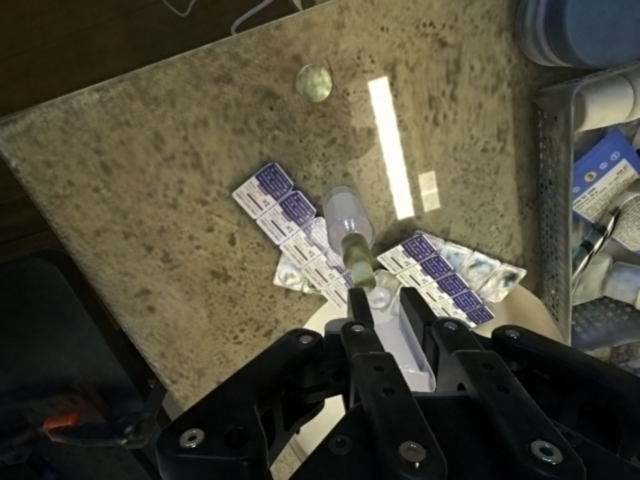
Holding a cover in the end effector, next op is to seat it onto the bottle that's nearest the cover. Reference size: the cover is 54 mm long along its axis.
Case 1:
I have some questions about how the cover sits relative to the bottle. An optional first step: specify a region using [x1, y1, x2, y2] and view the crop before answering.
[300, 250, 440, 390]
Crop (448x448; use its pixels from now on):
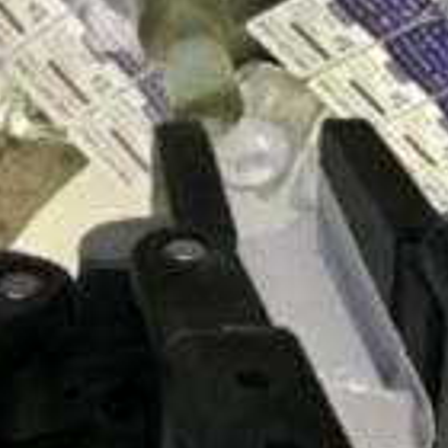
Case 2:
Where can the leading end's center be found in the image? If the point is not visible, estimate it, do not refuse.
(249, 179)
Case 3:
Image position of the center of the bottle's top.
(209, 113)
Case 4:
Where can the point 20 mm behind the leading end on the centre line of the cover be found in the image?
(277, 255)
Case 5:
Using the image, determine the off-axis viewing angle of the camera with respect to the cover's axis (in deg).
33
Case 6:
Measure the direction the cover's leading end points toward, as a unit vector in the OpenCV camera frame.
[-0.04, -0.35, 0.94]
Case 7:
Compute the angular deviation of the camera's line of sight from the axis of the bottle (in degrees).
34
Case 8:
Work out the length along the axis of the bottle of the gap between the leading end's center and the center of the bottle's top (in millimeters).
17.4
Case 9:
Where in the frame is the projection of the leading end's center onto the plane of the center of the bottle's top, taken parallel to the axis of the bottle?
(230, 116)
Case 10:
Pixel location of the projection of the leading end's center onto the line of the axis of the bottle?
(226, 175)
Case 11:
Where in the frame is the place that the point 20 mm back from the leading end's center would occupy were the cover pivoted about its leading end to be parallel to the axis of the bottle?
(276, 266)
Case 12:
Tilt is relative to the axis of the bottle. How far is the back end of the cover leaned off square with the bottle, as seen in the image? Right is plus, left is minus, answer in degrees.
2°
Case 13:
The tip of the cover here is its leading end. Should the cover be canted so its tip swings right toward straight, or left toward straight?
Right
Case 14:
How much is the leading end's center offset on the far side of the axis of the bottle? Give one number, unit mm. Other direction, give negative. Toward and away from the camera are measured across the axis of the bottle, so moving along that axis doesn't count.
1.8
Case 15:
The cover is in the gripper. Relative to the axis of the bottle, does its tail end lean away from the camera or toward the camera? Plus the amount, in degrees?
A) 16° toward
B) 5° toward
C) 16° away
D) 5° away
B
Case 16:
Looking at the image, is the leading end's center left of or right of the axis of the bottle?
Right
